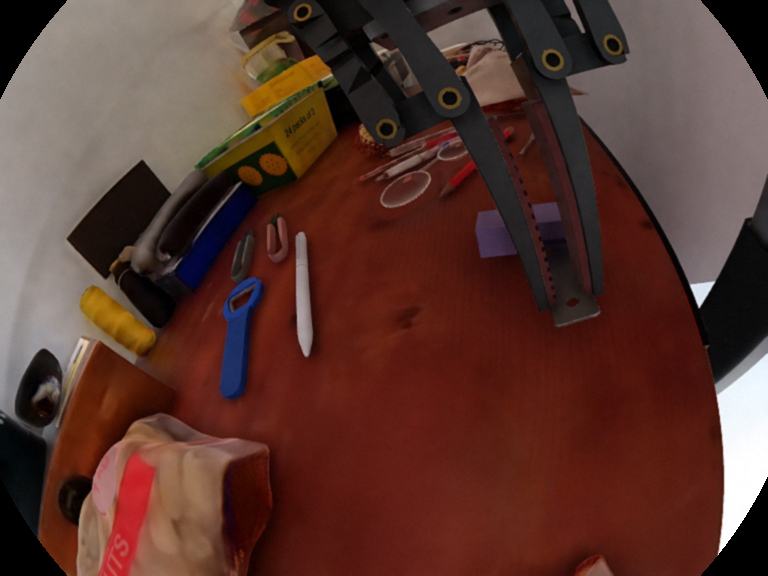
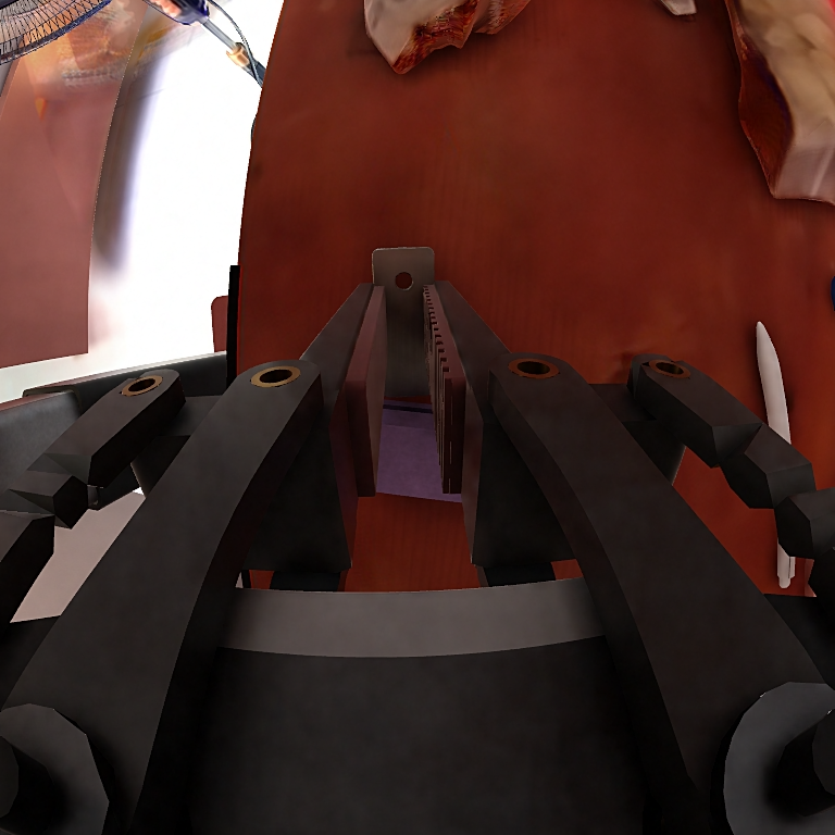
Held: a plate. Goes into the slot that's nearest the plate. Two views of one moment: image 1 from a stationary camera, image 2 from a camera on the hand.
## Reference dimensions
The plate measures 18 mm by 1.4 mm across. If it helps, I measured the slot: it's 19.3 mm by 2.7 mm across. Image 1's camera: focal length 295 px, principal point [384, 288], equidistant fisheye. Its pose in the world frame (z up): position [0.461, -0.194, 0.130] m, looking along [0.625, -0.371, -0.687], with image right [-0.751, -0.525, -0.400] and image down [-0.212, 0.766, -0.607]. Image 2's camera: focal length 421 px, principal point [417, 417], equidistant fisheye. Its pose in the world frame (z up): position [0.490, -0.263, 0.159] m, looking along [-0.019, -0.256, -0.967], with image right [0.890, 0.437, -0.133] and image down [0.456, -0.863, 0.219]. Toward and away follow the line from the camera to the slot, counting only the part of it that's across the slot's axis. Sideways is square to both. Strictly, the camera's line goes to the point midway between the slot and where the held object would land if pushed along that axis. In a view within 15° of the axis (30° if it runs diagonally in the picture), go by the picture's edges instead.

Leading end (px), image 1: [552, 253]
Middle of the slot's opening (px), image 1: [548, 242]
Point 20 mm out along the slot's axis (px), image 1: [555, 262]
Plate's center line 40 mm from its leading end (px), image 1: [573, 306]
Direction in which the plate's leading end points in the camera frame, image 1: [0.26, -0.58, 0.77]
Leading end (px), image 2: [408, 396]
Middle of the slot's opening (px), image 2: [409, 409]
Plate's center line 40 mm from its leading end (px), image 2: [403, 274]
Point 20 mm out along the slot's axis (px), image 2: [411, 351]
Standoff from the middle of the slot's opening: 2 mm
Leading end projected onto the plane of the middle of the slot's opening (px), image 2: [408, 401]
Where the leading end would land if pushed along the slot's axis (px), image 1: [551, 251]

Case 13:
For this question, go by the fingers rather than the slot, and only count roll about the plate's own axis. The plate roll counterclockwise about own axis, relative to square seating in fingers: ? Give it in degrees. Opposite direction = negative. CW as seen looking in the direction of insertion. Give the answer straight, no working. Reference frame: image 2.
2

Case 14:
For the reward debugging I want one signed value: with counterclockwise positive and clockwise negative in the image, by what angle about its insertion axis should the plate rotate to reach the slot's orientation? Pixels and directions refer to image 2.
-12°

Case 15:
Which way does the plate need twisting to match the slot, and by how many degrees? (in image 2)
Clockwise, 12°

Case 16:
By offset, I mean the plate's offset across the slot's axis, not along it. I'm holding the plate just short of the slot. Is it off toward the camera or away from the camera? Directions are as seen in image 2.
It's off away from the camera.

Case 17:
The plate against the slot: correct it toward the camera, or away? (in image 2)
toward the camera
